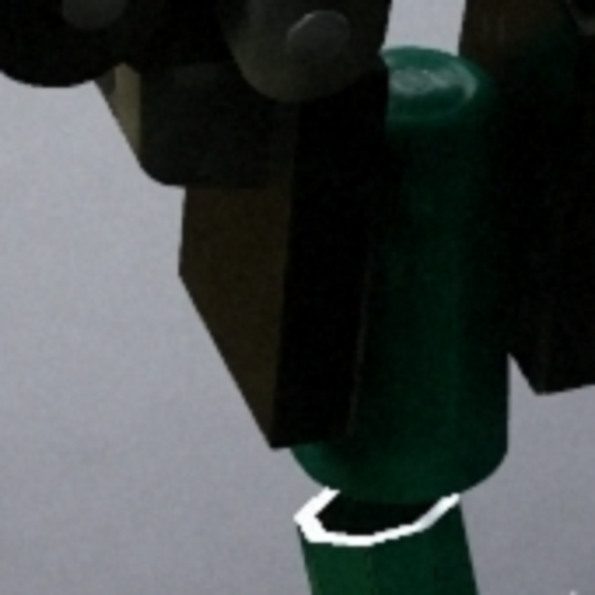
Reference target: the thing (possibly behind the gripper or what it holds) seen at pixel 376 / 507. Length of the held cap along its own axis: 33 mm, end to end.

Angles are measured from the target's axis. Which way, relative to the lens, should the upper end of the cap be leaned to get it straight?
Away from the lens
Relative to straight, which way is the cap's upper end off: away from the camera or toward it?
Its upper end is off toward the camera.
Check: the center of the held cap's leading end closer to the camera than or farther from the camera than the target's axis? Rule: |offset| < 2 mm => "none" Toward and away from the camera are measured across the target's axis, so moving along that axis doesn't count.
none
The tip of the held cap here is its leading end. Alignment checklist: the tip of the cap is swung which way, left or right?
left
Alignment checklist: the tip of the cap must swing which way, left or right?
right
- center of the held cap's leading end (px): [396, 440]
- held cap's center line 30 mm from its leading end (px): [408, 119]
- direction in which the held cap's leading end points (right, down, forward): [-0.04, 0.85, 0.53]
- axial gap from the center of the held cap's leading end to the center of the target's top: 5.1 mm
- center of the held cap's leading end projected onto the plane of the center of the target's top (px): [408, 499]
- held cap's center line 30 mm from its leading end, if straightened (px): [324, 86]
